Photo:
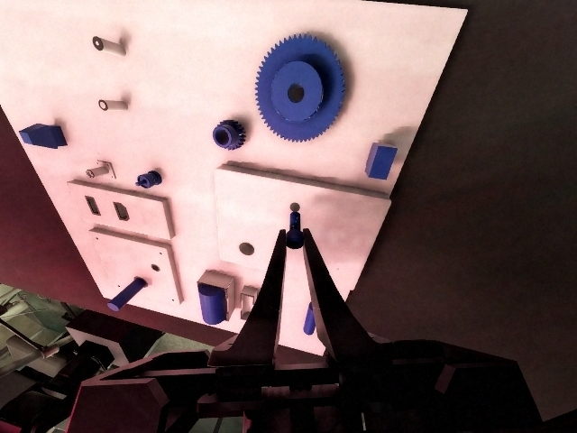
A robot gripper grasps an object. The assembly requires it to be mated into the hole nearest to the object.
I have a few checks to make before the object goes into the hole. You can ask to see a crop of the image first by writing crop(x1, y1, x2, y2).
crop(230, 180, 330, 280)
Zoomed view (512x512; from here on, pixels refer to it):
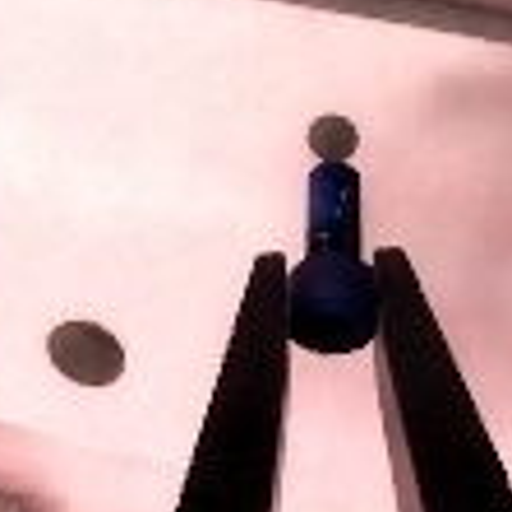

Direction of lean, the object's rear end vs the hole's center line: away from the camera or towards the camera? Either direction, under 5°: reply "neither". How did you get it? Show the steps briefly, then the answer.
Leading end at [333, 178]
20 mm back along its center line: [333, 278]
If it were straight, that would be at [311, 245]
The difference has a component of 28.0 px away from the camera
At about 6.08 px/mm, that's 28.0 / 6.08 = 4.6 mm
Its rear end leans asin(4.6 / 20) = 13° that way, so its leading end points towards the camera
=> Away

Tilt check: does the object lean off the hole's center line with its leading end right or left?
Left

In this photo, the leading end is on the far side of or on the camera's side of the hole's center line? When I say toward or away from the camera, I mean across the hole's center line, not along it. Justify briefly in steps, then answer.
Leading end at [333, 178], hole at [332, 138]
Gap along the axis ≈ 18.1 mm
Pushed straight in, it lands at [349, 129]
Its miss has a component of 14.5 px towards the camera
Scale that way ≈ 5.29 px/mm
Offset = 14.5 / 5.29 = 2.7 mm
=> Camera's side
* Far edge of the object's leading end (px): [326, 196]
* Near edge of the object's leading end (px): [341, 158]
